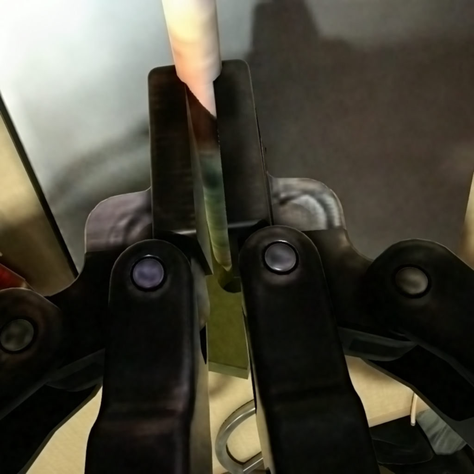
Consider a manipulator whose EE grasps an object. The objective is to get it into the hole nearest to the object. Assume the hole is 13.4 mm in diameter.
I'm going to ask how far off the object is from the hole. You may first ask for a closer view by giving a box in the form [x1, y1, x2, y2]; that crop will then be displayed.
[180, 210, 280, 310]
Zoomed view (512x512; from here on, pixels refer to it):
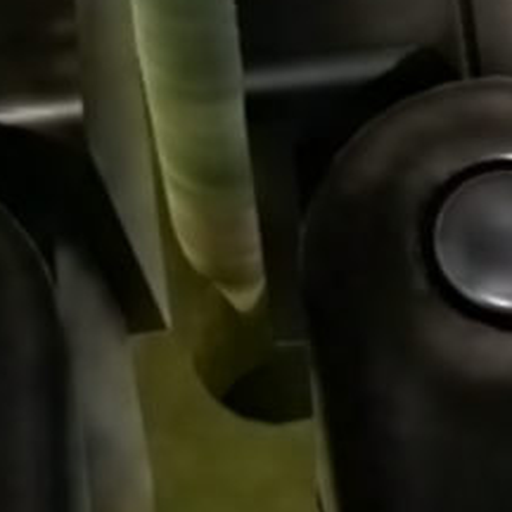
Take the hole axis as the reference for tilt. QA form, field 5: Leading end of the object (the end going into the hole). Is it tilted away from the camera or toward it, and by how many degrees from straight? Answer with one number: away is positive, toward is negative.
-2.8°
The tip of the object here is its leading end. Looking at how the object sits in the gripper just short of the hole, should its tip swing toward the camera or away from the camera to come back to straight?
Its tip should swing 2.8° away from the camera.
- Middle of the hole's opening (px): (278, 337)
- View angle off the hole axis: 16.4°
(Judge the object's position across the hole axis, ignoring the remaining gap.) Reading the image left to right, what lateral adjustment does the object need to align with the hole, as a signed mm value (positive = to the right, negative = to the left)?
+2.2 mm
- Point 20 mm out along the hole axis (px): (269, 255)
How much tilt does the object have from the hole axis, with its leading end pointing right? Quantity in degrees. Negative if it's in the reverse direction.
0.0
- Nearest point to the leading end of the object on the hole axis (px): (278, 336)
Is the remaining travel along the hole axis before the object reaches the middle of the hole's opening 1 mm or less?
Yes
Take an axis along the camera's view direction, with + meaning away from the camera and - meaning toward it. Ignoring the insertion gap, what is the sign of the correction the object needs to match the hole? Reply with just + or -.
-
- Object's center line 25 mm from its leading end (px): (226, 177)
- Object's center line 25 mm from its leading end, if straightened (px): (228, 194)
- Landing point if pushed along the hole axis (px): (244, 304)
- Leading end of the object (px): (244, 304)
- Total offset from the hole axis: 3.7 mm
